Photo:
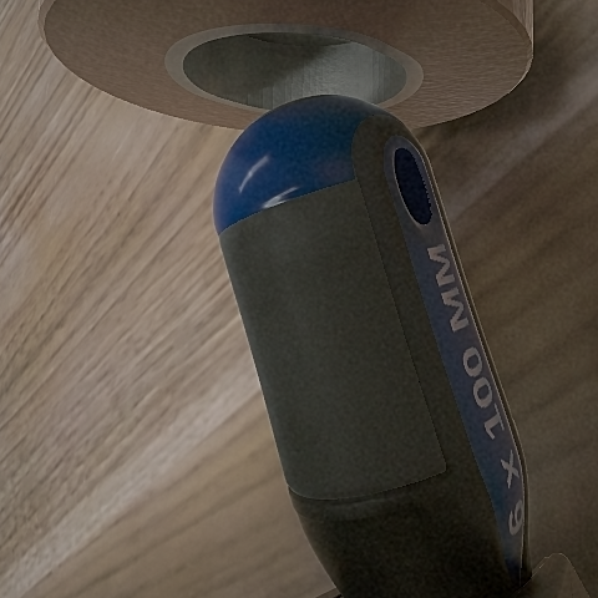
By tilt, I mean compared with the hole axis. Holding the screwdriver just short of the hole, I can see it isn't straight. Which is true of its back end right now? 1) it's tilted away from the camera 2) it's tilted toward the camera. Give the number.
2
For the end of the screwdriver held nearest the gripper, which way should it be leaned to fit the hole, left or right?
left
